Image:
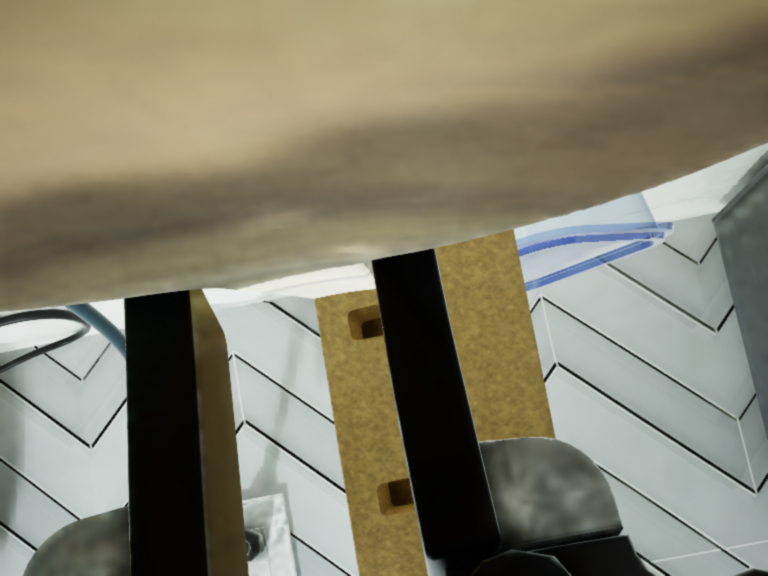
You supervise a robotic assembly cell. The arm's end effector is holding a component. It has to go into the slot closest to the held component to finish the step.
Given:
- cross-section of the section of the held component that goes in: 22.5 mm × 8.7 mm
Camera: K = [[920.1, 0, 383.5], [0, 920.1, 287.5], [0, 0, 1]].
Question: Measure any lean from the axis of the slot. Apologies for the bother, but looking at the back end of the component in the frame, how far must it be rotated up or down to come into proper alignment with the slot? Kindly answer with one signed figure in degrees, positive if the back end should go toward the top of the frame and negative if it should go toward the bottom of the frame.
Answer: +7°
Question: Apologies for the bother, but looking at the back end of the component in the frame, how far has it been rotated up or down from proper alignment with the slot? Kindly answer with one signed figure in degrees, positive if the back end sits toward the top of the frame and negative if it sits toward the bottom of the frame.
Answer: -7°
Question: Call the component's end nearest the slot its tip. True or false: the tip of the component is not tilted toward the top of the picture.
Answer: False
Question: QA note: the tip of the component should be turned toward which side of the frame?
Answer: Right
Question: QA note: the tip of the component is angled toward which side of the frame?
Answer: Left
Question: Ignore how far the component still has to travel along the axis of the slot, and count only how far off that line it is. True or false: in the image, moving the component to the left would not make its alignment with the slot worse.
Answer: False
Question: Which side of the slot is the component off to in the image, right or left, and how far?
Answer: Left, 9.9 mm
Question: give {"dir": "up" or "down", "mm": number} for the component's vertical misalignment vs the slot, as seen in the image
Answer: {"dir": "up", "mm": 9.4}
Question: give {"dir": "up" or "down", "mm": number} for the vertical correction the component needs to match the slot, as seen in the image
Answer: {"dir": "down", "mm": 9.4}
